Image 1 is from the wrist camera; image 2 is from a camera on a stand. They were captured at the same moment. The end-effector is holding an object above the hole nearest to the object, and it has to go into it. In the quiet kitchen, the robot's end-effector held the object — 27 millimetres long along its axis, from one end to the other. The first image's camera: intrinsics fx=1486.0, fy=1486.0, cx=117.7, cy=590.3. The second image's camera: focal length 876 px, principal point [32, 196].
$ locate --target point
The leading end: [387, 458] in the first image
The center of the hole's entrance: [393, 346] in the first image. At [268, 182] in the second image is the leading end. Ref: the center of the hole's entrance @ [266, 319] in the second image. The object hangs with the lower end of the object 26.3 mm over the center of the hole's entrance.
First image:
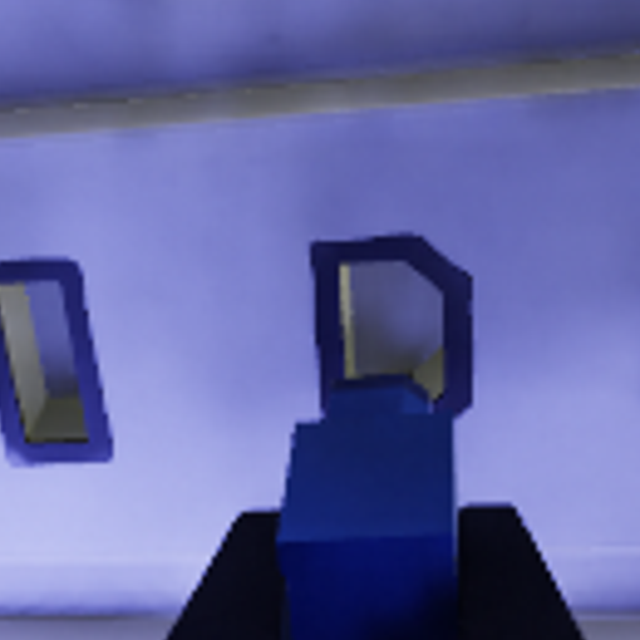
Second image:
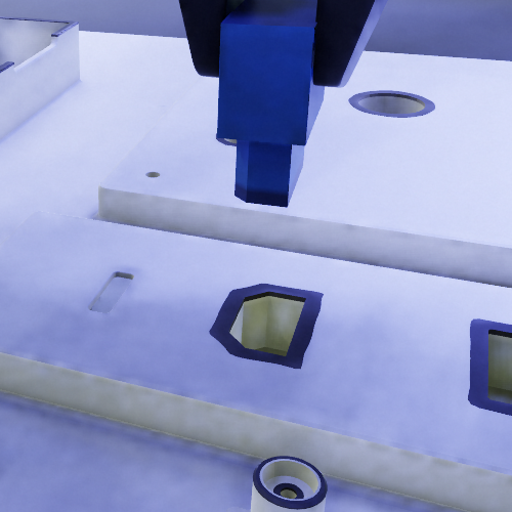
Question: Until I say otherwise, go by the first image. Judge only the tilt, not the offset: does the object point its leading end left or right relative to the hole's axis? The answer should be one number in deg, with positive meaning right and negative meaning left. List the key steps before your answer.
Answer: Leading end at [387, 458]
20 mm back along its center line: [379, 600]
If it were straight, that would be at [376, 597]
The difference has a component of 3.6 px right
At about 13.48 px/mm, that's 3.6 / 13.48 = 0.3 mm
Its tail end leans asin(0.3 / 20) = 1° that way, so its leading end points left
Answer: -1
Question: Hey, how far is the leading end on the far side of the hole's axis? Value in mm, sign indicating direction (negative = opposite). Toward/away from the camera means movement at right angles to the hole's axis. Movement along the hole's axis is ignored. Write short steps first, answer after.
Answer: The first image: leading end at [387, 458], hole at [393, 346]
The second image: leading end at [268, 182], hole at [266, 319]
Let g be the gap along the axis, d the offset away from the first image's camera, and s the offset to the right in the first image
s ≈ 0.4 mm
In the first image it looks 9.5 mm out along the axis: 0.46 g + 0.89 d = 9.5
In the second image it looks 20.7 mm out along the axis: 0.84 g + 0.52 d + 0.15 s = 20.7
Solving: g = 26.4 mm, d = -3.0 mm
Answer: -3.0
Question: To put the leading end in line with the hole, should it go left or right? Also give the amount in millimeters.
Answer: 0.4 mm left
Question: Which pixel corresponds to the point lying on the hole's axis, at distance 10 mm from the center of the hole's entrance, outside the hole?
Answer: [389, 395]
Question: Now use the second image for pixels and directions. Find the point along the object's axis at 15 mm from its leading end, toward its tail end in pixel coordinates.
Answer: [274, 87]
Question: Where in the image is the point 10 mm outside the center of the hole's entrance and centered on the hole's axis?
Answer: [270, 267]
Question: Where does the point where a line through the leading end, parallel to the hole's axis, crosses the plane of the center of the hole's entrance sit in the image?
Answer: [258, 327]
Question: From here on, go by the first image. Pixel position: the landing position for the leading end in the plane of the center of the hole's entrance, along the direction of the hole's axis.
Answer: [399, 321]
